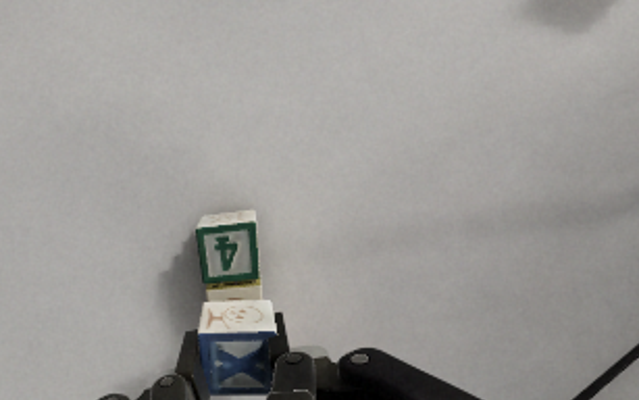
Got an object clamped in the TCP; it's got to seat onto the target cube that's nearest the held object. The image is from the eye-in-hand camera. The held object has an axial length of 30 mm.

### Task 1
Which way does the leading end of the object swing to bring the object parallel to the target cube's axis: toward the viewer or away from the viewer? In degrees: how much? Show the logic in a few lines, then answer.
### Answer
If it were straight, the object would be seen about 27° from end-on
It's seen about 27° from end-on
Its rear end leans 27 - 27 = 0°
So: 0°
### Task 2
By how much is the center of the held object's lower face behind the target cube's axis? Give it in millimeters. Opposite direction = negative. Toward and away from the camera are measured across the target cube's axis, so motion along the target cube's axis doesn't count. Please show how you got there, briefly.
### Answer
Leading end at (237,329), target cube at (234,301)
Gap along the axis ≈ 33.1 mm
Pushed straight on, it lands at (238,301)
Its miss has a component of 0.2 px away from the viewer
Scale that way ≈ 1.74 px/mm
Offset = 0.2 / 1.74 = 0.1 mm
So: +0.1
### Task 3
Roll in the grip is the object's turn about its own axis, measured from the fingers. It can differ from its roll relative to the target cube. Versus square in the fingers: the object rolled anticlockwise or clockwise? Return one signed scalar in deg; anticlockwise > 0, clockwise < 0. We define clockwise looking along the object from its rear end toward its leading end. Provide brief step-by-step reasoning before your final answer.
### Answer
Across its leading end, its midline runs from (205,330) to (271,328)
Square in the fingers, that would run from (206,335) to (270,322)
So it's rolled about 11° clockwise
So: -11
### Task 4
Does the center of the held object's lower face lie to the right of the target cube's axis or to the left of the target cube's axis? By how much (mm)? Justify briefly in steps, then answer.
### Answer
Leading end at (237,329), target cube at (234,301)
Gap along the axis ≈ 33.1 mm
Pushed straight on, it lands at (238,301)
Its miss has a component of 4.4 px to the right
Scale that way ≈ 1.89 px/mm
Offset = 4.4 / 1.89 = 2.3 mm
So: 2.3 mm right
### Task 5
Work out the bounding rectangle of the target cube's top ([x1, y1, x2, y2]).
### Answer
[204, 284, 263, 317]
